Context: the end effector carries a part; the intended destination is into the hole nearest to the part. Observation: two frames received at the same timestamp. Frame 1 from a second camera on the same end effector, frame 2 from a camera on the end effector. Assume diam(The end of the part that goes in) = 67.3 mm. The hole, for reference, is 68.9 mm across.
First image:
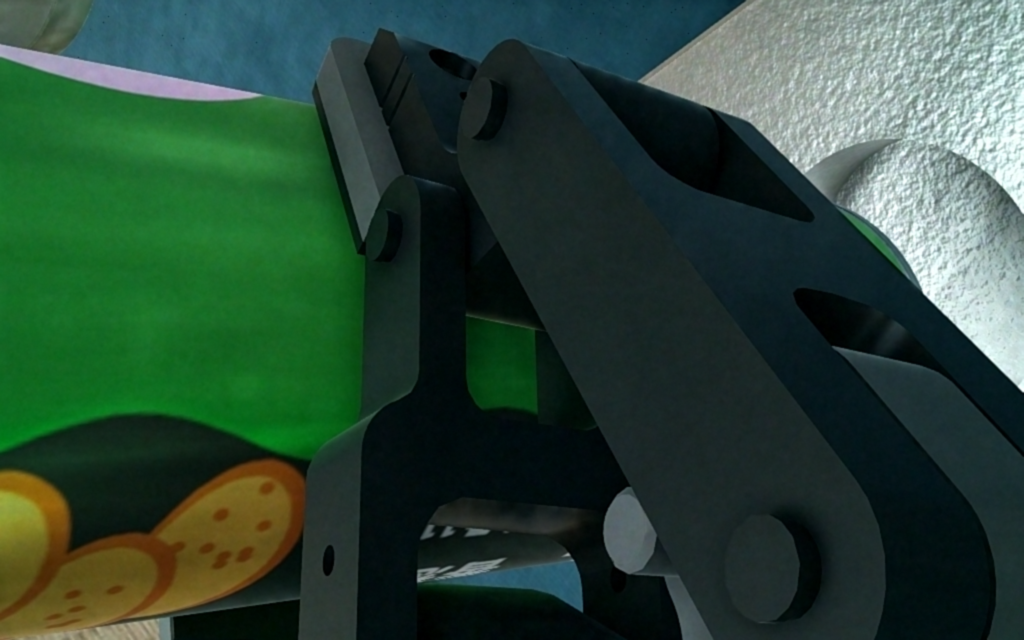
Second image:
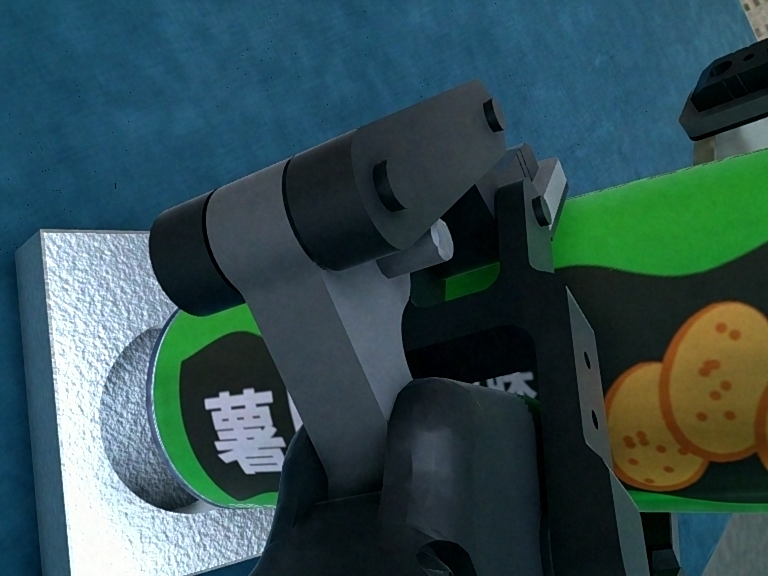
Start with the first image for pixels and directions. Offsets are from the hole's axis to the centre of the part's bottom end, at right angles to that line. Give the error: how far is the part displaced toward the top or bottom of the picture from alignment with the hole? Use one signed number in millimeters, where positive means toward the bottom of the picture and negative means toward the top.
+6.7 mm

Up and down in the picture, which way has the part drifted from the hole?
Down

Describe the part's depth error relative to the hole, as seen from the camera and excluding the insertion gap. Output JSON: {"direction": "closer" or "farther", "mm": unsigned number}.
{"direction": "farther", "mm": 3.3}

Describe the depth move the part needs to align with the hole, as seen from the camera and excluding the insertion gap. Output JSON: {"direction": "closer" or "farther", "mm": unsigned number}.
{"direction": "closer", "mm": 3.3}

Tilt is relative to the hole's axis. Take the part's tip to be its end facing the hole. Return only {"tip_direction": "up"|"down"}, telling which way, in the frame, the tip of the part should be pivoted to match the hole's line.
{"tip_direction": "up"}

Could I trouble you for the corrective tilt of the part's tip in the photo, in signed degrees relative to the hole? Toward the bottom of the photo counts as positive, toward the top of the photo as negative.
-13°
